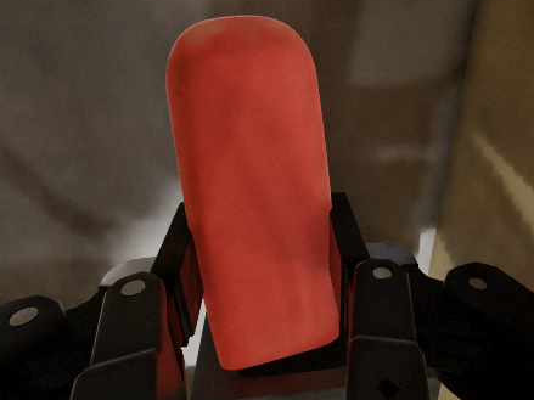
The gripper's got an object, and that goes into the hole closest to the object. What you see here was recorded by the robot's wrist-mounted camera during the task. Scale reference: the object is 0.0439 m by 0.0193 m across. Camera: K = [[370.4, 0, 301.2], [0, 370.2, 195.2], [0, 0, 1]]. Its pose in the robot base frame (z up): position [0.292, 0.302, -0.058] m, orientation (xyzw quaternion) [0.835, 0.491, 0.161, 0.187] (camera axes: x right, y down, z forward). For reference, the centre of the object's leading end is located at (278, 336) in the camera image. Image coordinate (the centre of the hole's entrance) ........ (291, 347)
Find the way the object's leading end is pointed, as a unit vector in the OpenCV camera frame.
[0.07, 0.88, 0.47]
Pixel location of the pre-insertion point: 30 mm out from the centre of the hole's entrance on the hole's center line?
(285, 286)
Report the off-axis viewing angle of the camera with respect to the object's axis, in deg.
41
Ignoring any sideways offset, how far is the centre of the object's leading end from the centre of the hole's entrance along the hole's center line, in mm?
6 mm
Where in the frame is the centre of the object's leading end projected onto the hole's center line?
(290, 336)
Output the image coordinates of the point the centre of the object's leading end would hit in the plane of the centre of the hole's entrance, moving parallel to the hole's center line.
(279, 348)
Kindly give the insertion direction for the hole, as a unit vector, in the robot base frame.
[0.91, -0.42, 0.00]
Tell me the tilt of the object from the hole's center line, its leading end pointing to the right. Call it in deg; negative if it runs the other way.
1
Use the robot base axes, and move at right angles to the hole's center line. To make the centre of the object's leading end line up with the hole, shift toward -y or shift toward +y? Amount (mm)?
4 mm +y
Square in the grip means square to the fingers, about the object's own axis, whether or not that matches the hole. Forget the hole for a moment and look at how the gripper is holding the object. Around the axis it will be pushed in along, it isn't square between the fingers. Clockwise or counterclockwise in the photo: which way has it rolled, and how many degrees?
counterclockwise, 12 degrees
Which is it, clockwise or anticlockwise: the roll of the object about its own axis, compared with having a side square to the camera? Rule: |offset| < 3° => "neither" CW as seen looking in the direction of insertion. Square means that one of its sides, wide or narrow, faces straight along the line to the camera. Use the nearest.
Anticlockwise
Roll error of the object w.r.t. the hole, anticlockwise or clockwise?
Anticlockwise
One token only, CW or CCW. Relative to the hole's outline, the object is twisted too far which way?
CCW
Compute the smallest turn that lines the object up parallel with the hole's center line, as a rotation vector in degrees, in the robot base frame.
[0, 0, -1]
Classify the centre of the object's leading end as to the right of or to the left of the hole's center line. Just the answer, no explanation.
Left
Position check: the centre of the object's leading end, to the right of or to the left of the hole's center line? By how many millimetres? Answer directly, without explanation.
4 mm left
